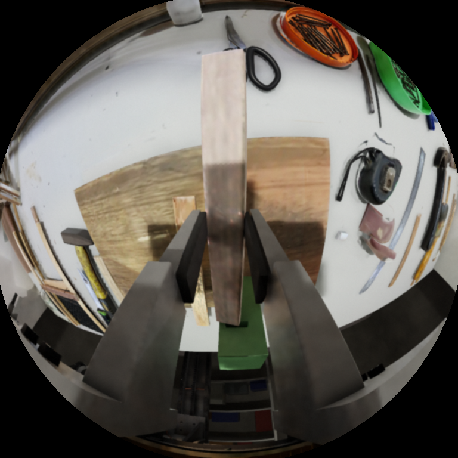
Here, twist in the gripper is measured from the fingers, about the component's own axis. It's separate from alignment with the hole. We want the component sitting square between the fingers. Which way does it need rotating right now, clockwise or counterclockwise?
It needs rotating counterclockwise, by 16°.
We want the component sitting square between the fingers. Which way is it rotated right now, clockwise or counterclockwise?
Right now it's rotated clockwise, by 16°.
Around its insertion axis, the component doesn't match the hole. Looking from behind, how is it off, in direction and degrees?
Clockwise by 15°
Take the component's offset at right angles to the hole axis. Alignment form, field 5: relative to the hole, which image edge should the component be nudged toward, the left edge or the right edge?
Right edge
